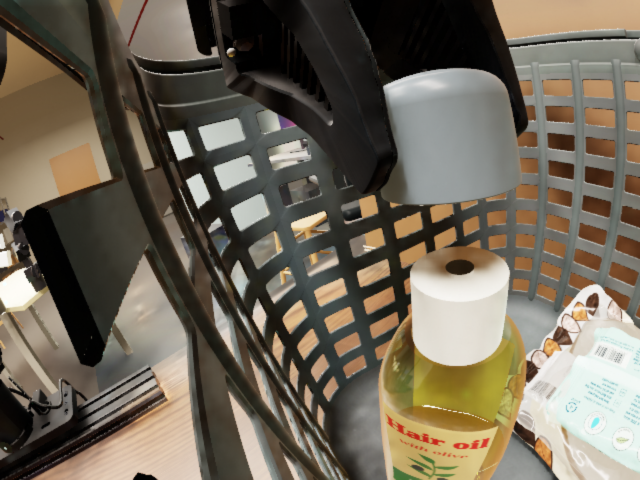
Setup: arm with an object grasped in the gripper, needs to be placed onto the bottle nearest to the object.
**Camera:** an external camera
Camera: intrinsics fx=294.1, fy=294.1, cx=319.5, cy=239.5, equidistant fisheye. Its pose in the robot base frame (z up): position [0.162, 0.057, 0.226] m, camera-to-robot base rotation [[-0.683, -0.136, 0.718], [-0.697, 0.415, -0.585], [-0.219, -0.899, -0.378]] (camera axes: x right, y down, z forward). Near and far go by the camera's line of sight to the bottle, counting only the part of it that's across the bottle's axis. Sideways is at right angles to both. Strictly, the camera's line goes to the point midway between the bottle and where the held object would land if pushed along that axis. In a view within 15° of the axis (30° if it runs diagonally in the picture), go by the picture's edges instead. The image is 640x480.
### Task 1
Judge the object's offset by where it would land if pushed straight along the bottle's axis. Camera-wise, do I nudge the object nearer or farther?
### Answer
farther
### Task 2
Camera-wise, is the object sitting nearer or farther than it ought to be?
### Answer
nearer
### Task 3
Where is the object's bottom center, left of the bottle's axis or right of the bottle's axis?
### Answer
left
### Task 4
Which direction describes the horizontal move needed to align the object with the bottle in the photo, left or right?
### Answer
Right
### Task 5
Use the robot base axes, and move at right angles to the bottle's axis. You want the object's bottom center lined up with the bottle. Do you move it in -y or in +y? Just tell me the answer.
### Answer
-y
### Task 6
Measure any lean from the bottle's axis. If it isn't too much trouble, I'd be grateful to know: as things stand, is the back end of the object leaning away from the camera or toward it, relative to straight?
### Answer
Away
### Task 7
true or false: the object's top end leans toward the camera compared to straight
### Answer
false
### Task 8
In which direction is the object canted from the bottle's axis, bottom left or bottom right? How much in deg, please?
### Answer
right, 2.9°
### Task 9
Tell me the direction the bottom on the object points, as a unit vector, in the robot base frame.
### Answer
[-0.07, 0.04, -1.00]
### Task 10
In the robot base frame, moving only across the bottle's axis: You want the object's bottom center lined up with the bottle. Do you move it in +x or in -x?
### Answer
-x
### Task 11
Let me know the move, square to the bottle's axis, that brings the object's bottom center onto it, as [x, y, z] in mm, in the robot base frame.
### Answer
[-0.9, -1.4, 0.0]
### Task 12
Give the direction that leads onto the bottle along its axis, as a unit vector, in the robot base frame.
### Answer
[0.00, 0.00, -1.00]
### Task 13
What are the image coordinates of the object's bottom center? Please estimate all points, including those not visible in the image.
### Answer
(451, 184)
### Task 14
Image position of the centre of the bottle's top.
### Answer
(460, 266)
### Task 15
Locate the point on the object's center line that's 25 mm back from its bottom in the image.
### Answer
(430, 78)
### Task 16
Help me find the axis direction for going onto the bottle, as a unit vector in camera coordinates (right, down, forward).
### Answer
[0.22, 0.90, 0.38]
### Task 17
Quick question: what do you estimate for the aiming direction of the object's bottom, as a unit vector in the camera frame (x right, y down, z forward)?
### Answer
[0.24, 0.92, 0.31]
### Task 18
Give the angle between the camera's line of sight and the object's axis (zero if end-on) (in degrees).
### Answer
78.0°
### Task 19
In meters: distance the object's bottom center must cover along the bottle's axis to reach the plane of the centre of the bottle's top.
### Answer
0.0228 m
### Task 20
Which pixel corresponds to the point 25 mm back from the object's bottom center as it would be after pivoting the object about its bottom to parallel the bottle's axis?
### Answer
(436, 77)
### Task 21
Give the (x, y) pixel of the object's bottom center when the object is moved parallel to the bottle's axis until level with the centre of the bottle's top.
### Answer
(455, 268)
